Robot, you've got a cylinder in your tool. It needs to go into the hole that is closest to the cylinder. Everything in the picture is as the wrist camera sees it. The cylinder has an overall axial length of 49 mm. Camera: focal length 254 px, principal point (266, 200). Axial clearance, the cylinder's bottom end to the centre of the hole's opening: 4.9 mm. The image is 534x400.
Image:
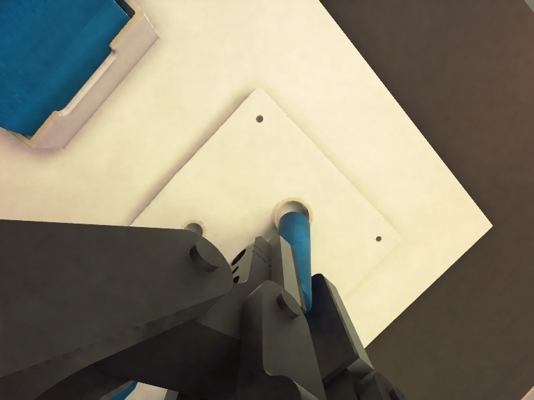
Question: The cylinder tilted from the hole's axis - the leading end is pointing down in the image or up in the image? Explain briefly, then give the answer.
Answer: Leading end at (294, 225)
10 mm back along its center line: (293, 236)
If it were straight, that would be at (299, 232)
The difference has a component of 3.9 px down in the image
At about 2.07 px/mm, that's 3.9 / 2.07 = 1.9 mm
Its rear end leans asin(1.9 / 10) = 11° that way, so its leading end points up in the image
=> Up
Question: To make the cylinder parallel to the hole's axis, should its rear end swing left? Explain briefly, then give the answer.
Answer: Leading end at (294, 225)
10 mm back along its center line: (293, 236)
If it were straight, that would be at (299, 232)
The difference has a component of 6.1 px left
At about 2.15 px/mm, that's 6.1 / 2.15 = 2.8 mm
Its rear end leans asin(2.8 / 10) = 16° that way, so its leading end points right
=> No
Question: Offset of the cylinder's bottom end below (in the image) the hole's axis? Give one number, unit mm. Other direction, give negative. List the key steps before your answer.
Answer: Leading end at (294, 225), hole at (291, 218)
Gap along the axis ≈ 4.9 mm
Pushed straight in, it lands at (292, 222)
Its miss has a component of 4.4 px down in the image
Scale that way ≈ 1.88 px/mm
Offset = 4.4 / 1.88 = 2.3 mm
=> 2.3
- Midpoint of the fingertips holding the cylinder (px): (286, 287)
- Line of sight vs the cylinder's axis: 30°
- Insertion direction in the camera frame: [-0.14, -0.23, 0.96]
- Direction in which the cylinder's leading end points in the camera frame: [0.15, -0.40, 0.90]
